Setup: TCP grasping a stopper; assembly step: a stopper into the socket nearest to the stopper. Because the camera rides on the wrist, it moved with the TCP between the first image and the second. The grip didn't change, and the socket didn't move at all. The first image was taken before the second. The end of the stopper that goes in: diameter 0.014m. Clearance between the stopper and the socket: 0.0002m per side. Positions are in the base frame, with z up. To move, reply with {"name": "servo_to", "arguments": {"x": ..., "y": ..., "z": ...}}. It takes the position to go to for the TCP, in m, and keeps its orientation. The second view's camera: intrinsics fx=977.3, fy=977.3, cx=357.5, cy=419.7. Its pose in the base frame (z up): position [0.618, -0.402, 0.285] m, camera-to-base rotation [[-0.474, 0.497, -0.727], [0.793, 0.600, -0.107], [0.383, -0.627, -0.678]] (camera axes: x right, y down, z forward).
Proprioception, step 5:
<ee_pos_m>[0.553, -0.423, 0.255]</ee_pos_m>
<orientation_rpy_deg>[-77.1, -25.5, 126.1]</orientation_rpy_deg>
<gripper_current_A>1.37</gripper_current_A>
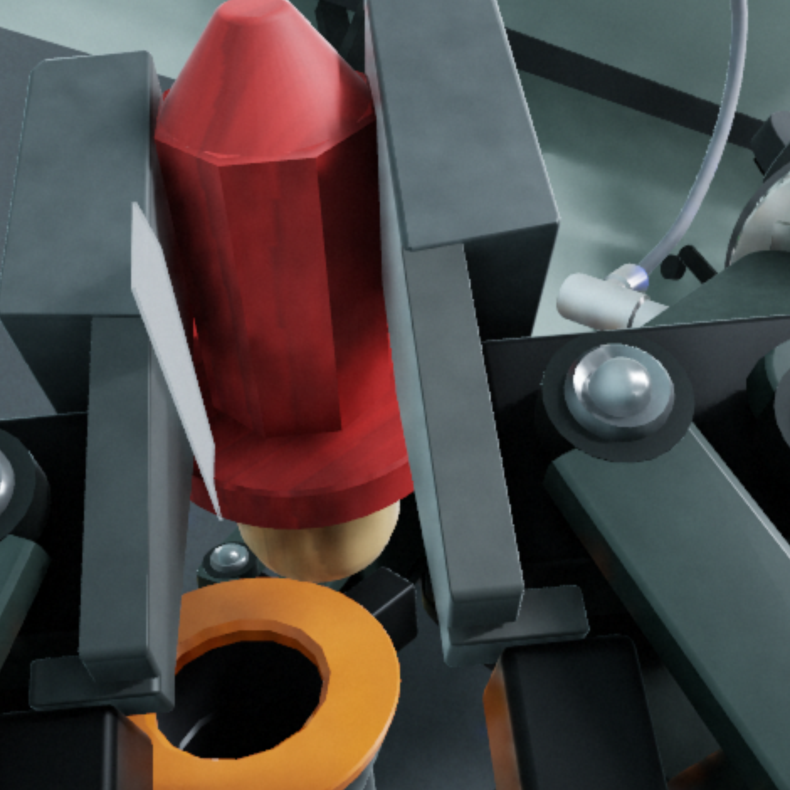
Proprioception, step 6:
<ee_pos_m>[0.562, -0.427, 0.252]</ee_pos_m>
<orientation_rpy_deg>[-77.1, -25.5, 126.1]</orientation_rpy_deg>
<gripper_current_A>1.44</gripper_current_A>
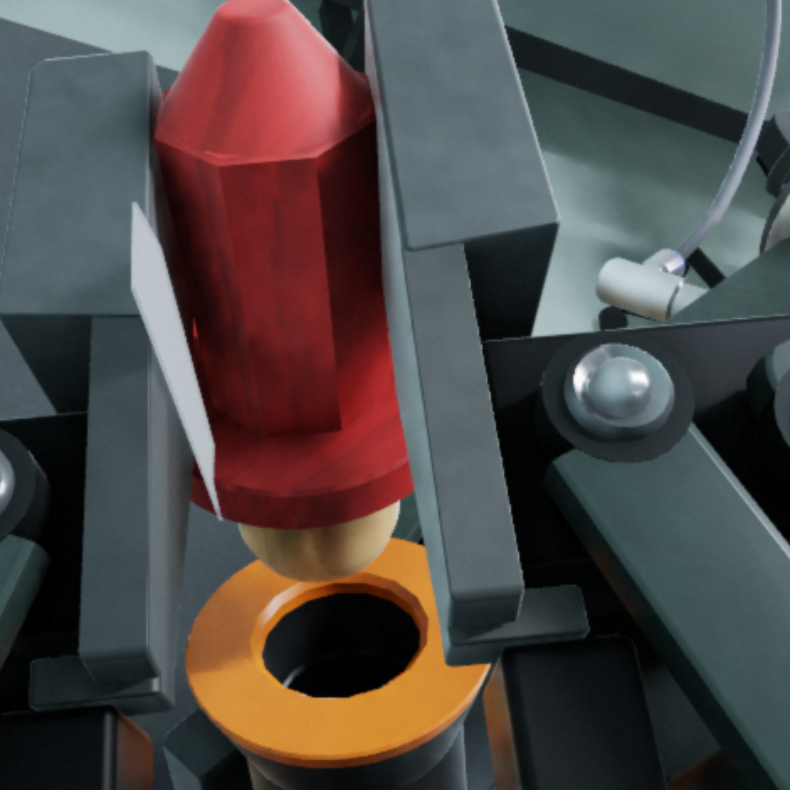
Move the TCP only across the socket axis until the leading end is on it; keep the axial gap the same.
{"name": "servo_to", "arguments": {"x": 0.565, "y": -0.425, "z": 0.253}}
